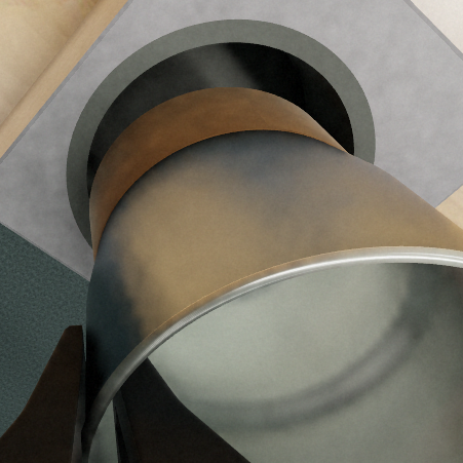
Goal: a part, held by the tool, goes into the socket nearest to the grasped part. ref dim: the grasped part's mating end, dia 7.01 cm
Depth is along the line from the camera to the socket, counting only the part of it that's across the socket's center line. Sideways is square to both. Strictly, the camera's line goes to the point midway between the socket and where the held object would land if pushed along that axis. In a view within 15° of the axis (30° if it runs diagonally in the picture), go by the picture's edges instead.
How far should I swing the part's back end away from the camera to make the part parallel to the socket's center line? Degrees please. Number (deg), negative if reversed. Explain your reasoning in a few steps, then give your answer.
If it were straight, the part would be seen about 32° from end-on
It's seen about 32° from end-on
Its back end leans 32 - 32 = 0°
Answer: 0
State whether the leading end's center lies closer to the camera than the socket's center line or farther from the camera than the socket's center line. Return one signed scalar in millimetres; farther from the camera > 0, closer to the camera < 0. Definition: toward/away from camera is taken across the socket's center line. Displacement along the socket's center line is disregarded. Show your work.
Leading end at [213, 205], socket at [219, 174]
Gap along the axis ≈ 1.4 mm
Pushed straight in, it lands at [212, 203]
Its miss has a component of 23.3 px farther from the camera
Scale that way ≈ 3.15 px/mm
Offset = 23.3 / 3.15 = 7.4 mm
Answer: 7.4
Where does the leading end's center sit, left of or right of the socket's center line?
left
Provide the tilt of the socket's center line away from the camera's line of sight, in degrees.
29°
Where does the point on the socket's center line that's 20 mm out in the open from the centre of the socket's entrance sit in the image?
[238, 210]
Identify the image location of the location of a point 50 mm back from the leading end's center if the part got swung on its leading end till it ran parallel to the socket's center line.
[270, 326]
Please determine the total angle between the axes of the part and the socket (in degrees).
0°
